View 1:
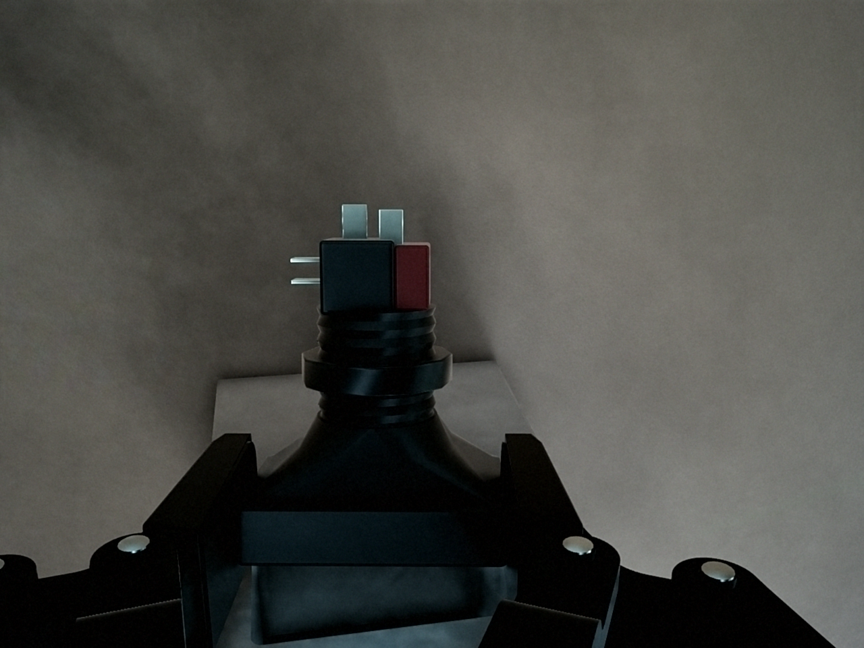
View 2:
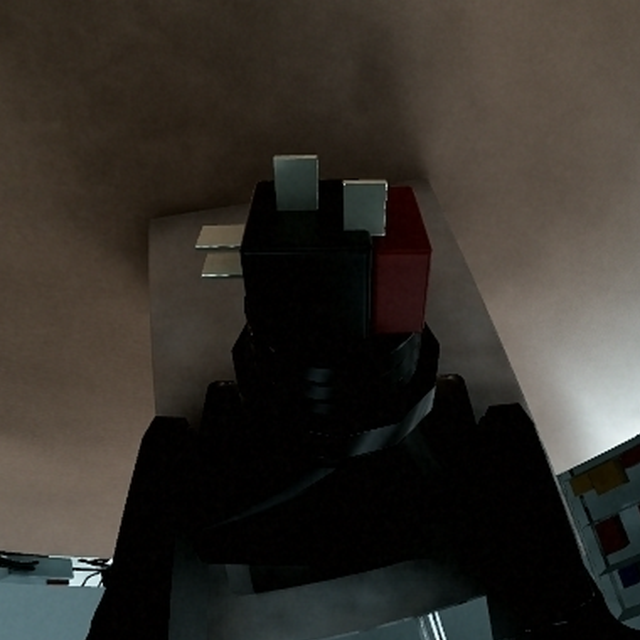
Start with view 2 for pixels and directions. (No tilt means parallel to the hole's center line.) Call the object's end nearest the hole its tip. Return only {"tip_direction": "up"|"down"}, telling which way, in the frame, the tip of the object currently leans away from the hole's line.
{"tip_direction": "down"}

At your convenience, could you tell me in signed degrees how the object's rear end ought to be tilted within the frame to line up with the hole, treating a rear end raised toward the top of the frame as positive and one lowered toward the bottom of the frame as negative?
-18°

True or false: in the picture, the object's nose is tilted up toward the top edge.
False

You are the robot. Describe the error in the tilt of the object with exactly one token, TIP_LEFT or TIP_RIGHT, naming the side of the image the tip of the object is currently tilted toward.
TIP_RIGHT

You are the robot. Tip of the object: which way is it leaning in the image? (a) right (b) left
a

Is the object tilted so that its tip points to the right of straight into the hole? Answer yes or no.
yes

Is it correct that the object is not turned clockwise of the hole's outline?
No

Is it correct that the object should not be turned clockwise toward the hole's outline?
Yes
